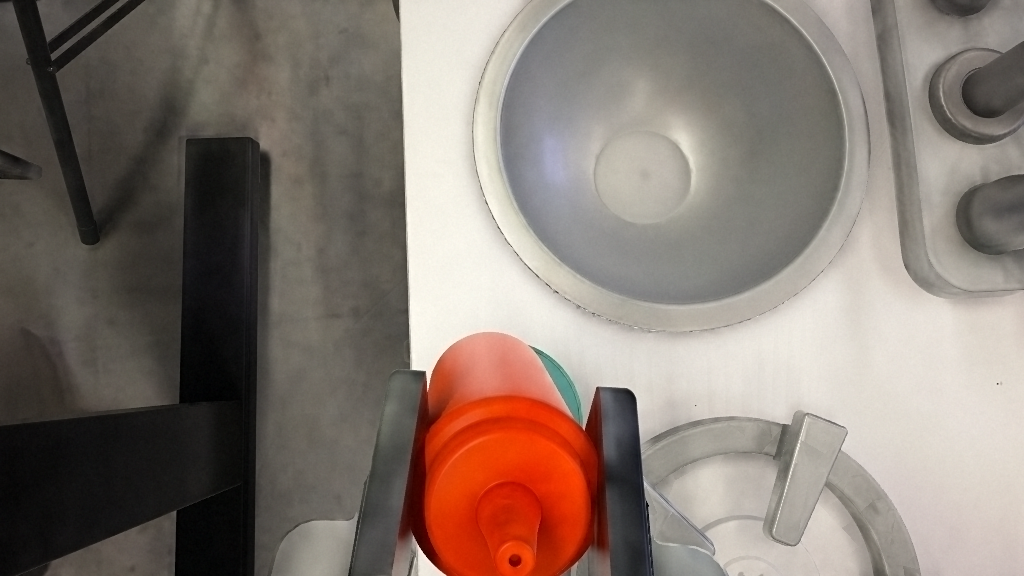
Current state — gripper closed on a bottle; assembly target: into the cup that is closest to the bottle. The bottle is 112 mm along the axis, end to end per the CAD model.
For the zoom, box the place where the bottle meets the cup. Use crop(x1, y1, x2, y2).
crop(340, 126, 790, 576)
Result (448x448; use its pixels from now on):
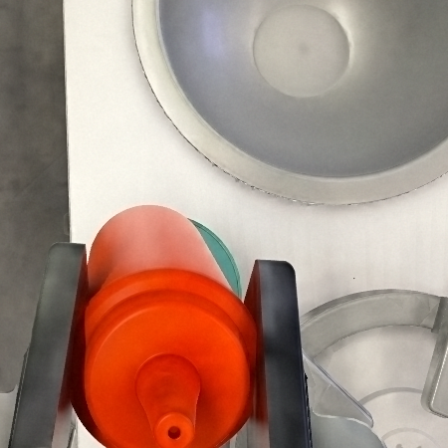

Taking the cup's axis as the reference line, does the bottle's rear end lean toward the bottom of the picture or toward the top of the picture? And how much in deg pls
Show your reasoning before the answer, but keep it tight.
Leading end at (148, 263)
50 mm back along its center line: (156, 311)
If it were straight, that would be at (144, 267)
The difference has a component of 44.3 px toward the bottom of the picture
At about 4.53 px/mm, that's 44.3 / 4.53 = 9.8 mm
Its rear end leans asin(9.8 / 50) = 11° that way, so its leading end points toward the top of the picture
Answer: down, 11 degrees

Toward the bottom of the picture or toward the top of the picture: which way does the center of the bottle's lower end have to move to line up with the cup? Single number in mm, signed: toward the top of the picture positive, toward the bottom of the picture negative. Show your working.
Leading end at (148, 263), cup at (161, 294)
Gap along the axis ≈ 8.3 mm
Pushed straight in, it lands at (149, 262)
Its miss has a component of 31.2 px toward the top of the picture
Scale that way ≈ 3.33 px/mm
Offset = 31.2 / 3.33 = 9.4 mm
Answer: -9.4
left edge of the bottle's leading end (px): (88, 264)
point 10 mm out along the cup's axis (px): (161, 296)
